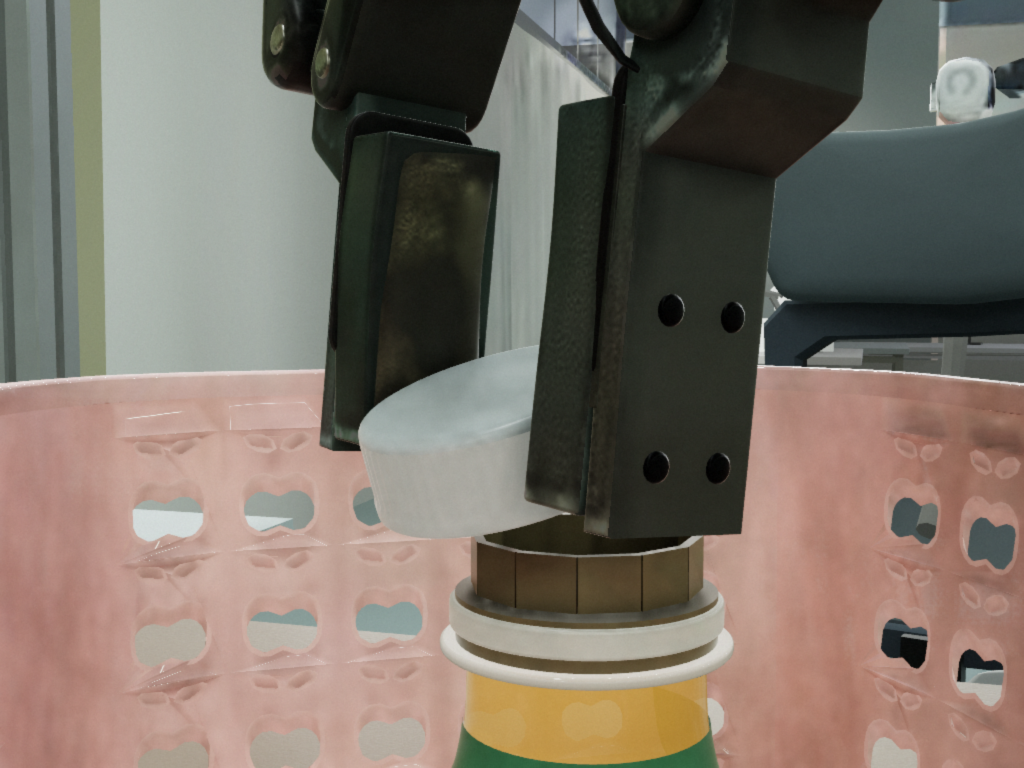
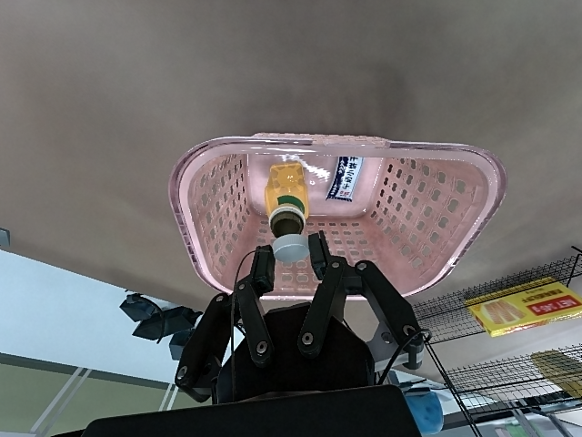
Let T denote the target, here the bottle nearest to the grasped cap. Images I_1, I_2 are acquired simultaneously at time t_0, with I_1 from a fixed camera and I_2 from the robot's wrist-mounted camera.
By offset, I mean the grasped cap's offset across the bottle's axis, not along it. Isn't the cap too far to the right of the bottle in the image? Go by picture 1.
No
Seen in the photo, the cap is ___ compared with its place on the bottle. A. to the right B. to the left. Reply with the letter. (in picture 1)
B
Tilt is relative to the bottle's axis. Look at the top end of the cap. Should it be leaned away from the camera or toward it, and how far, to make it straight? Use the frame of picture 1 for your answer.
Away from the camera, 12 degrees
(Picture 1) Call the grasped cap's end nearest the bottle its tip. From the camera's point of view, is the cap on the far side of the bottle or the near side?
The near side
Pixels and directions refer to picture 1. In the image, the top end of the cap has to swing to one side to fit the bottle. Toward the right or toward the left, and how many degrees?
Toward the right, 15°
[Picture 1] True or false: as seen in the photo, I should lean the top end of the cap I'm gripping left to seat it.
False
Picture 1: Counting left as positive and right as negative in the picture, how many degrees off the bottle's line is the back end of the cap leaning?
15°
